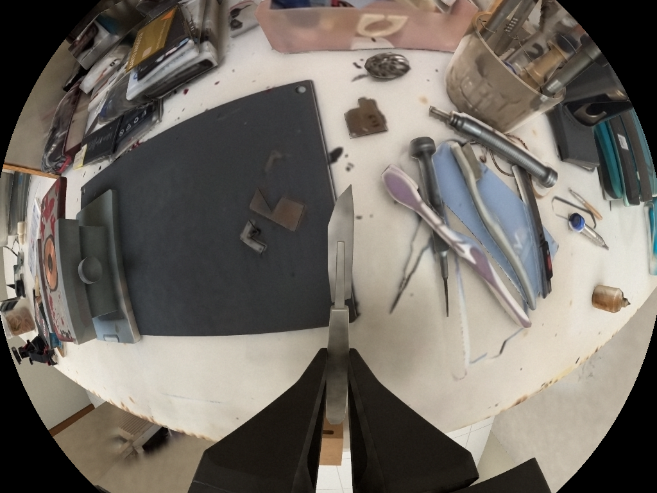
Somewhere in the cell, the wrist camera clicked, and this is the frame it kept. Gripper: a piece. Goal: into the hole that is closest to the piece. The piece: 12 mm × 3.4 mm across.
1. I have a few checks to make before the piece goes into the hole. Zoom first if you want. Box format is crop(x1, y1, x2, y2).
crop(290, 350, 390, 450)
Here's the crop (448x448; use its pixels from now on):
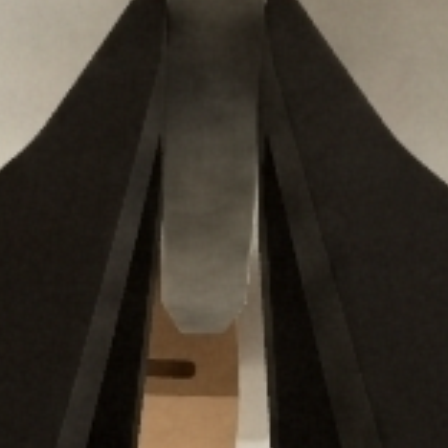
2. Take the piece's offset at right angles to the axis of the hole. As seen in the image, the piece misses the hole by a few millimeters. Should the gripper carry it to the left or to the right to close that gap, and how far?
To the left, 7 mm
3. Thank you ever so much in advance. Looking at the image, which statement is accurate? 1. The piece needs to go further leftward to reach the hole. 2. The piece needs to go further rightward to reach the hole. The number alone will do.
1
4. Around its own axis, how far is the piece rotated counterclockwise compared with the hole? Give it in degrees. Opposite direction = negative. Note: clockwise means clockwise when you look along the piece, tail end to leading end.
+1
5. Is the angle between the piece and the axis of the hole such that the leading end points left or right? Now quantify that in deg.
Right, 1°
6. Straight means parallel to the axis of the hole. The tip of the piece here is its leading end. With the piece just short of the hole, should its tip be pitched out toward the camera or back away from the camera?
Out toward the camera
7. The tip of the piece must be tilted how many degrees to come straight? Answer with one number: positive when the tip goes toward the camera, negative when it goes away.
+19°
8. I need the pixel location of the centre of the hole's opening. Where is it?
(154, 368)
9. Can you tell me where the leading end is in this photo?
(202, 327)
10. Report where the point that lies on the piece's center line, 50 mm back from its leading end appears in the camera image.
(209, 148)
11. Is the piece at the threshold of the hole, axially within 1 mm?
No
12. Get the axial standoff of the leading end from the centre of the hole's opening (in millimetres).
11 mm
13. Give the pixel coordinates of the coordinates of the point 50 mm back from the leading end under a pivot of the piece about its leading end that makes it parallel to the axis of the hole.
(212, 60)
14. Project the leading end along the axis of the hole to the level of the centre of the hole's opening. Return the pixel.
(200, 371)
